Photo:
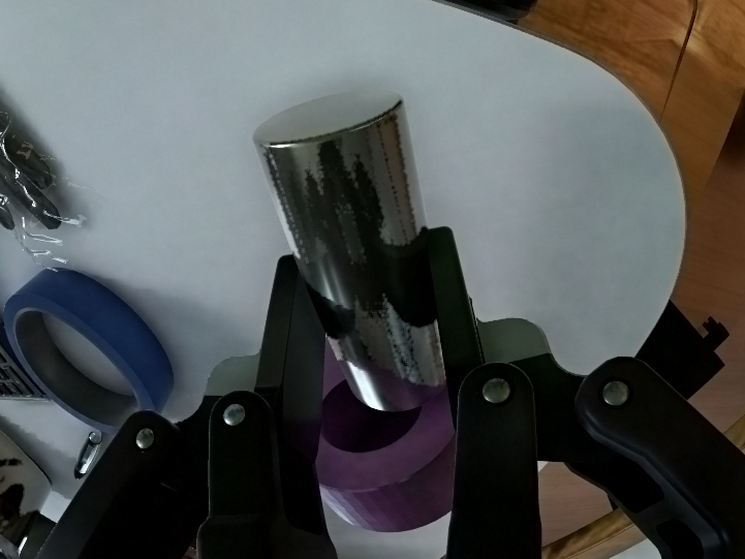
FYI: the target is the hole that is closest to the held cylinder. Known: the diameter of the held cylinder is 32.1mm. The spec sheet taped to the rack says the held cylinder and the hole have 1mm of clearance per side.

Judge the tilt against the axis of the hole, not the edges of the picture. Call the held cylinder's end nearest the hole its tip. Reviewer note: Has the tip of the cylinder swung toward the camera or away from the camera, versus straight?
The tip has swung 7.3° away from the camera.
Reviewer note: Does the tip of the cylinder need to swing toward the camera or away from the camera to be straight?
The tip needs to swing 7.3° toward the camera.
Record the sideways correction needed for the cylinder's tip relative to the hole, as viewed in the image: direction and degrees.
Right, 3.0°
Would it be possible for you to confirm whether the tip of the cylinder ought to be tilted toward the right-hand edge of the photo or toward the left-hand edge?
It ought to be tilted toward the right-hand edge.
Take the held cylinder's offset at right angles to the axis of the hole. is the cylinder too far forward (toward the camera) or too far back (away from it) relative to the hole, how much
too far back, 2.7 mm
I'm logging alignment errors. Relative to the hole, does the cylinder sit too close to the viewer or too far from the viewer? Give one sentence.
It sits too far from the viewer.
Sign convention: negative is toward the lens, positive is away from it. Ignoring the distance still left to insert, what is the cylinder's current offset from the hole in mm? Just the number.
2.7
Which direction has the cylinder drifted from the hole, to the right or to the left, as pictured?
It has drifted to the right.
